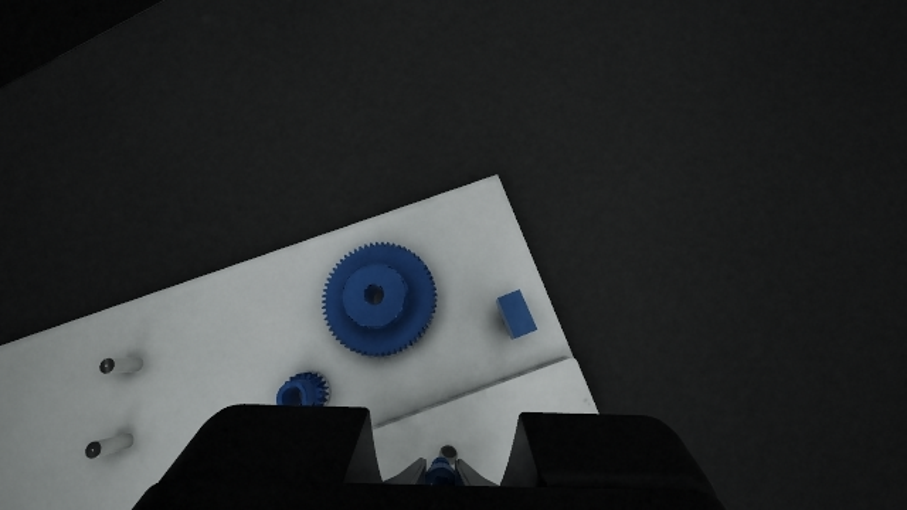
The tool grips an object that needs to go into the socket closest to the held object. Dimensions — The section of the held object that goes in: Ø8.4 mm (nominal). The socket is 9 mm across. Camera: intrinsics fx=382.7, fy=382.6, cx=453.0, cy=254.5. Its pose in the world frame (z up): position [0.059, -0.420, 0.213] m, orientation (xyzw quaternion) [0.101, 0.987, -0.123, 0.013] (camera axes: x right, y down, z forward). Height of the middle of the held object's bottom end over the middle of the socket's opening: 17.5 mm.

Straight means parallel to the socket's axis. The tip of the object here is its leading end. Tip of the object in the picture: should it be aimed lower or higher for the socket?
higher
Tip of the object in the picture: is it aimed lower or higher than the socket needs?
lower
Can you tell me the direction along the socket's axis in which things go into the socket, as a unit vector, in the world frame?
[0.00, 0.00, -1.00]
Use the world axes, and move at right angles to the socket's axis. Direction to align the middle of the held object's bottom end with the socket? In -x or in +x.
-x
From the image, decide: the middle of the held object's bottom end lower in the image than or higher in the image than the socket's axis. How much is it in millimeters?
0.2 mm lower
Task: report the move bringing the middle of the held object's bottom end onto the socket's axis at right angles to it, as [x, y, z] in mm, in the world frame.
[-2.1, 0.2, 0.0]
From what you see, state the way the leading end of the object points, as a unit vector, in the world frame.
[0.08, 0.04, -1.00]
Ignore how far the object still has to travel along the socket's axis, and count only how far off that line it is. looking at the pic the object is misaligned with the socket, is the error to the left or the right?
to the left
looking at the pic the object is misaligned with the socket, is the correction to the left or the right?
to the right
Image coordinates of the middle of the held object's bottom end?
x=440, y=466
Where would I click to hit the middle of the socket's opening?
x=447, y=455
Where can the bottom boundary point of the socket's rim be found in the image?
x=447, y=466
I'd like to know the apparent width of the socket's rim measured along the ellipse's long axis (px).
21
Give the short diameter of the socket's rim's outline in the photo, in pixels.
19
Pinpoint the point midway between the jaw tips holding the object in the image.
x=438, y=468
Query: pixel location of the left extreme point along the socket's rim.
x=438, y=455
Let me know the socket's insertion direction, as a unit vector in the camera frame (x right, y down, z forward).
[0.05, 0.24, 0.97]
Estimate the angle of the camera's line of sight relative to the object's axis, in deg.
12
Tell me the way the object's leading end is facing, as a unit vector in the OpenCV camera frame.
[-0.02, 0.29, 0.96]
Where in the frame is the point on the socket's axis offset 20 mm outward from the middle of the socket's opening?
x=444, y=468
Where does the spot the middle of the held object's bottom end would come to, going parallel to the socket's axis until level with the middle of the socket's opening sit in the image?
x=443, y=456
